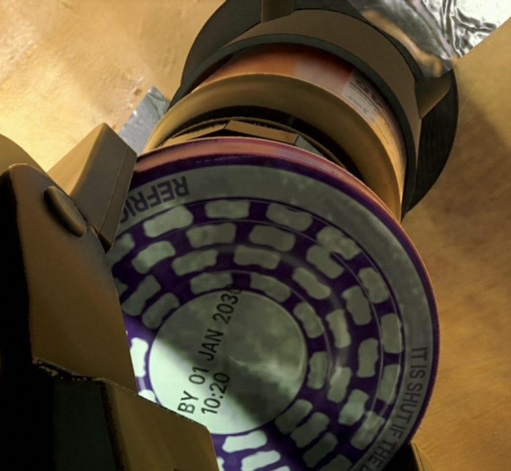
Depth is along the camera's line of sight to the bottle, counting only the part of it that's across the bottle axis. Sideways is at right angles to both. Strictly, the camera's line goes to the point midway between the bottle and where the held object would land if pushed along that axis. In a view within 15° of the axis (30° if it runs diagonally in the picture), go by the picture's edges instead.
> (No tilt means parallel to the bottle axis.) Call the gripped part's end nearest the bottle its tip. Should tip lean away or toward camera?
toward

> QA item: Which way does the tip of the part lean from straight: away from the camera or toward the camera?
The tip leans 13° away from the camera.

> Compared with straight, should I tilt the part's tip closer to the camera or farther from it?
Closer to the camera.

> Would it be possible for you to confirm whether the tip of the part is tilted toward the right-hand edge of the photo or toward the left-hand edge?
It is tilted toward the left-hand edge.

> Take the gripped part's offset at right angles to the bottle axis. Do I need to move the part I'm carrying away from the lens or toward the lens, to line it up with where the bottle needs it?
I need to move it away from the lens.

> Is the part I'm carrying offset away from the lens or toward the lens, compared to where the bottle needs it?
It's offset toward the lens.

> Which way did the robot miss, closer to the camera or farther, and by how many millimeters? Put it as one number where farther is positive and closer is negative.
-13.6 mm

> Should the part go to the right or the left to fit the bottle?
It should go to the left.

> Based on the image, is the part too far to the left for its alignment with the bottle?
No
